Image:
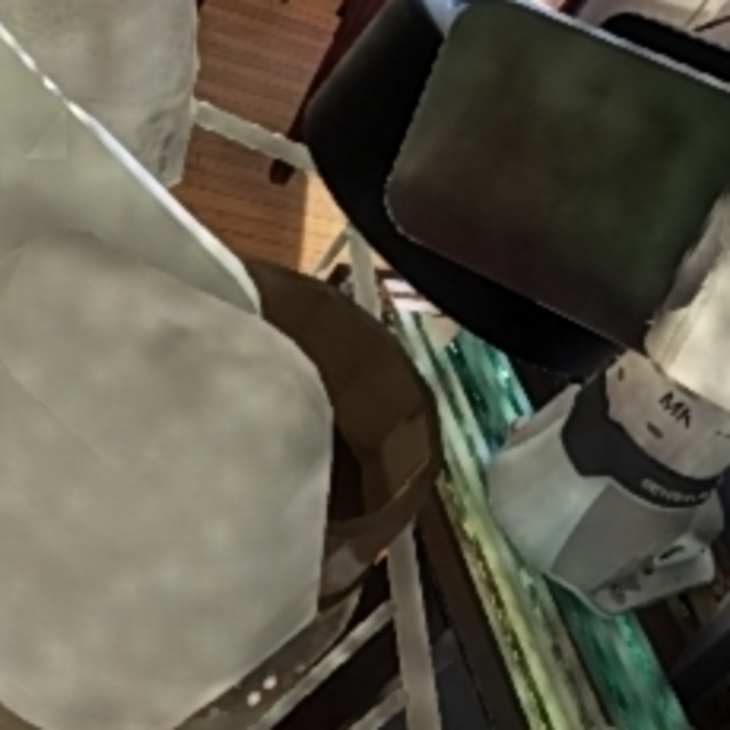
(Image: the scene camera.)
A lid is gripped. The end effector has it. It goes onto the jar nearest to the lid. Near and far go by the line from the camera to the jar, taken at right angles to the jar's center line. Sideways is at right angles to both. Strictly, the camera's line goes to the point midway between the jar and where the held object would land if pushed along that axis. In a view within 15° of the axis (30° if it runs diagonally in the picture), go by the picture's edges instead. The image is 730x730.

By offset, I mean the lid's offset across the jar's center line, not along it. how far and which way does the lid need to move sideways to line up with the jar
4 mm left
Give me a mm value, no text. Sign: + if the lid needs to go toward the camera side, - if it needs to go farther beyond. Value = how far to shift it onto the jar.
16
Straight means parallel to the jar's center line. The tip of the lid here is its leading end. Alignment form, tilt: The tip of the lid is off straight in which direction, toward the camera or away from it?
The tip is off straight by 10° toward the camera.
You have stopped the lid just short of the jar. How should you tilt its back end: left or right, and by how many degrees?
Left, 5°
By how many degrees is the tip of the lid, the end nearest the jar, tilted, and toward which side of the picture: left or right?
5° to the left
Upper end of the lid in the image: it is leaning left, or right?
right
